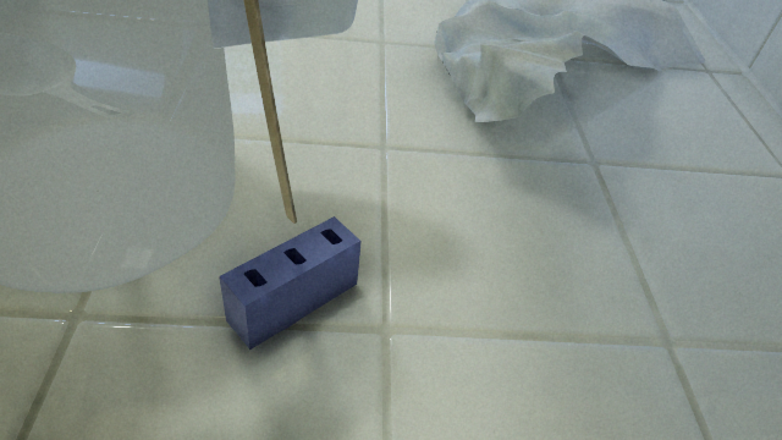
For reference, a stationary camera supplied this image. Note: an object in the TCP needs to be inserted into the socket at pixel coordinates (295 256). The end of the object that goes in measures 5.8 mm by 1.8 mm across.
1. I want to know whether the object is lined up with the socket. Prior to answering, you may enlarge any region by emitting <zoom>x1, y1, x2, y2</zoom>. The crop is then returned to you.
<zoom>210, 110, 380, 280</zoom>
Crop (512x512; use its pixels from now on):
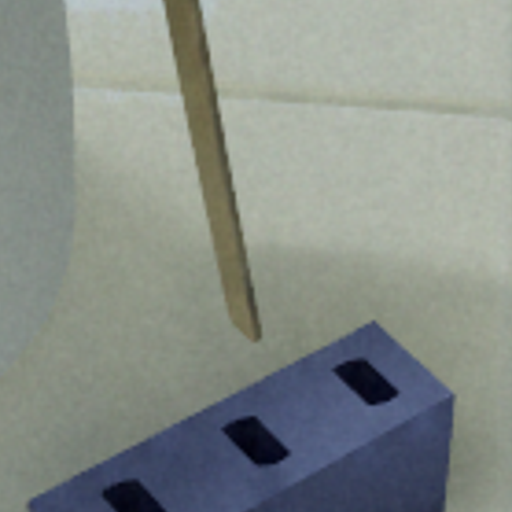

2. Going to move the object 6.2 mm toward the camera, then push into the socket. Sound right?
No. Swing the object's rear end 5° right and 4° away from the camera, pivoting on its leading end. Then make that move, and guide it straight in.
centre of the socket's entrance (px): [256, 441]
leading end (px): [246, 330]
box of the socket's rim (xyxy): [222, 417, 290, 466]
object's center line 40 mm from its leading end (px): [204, 61]
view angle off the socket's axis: 42°
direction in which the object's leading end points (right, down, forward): [-0.03, 0.66, 0.75]
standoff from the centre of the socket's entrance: 12.2 mm
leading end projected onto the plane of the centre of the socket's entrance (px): [247, 402]
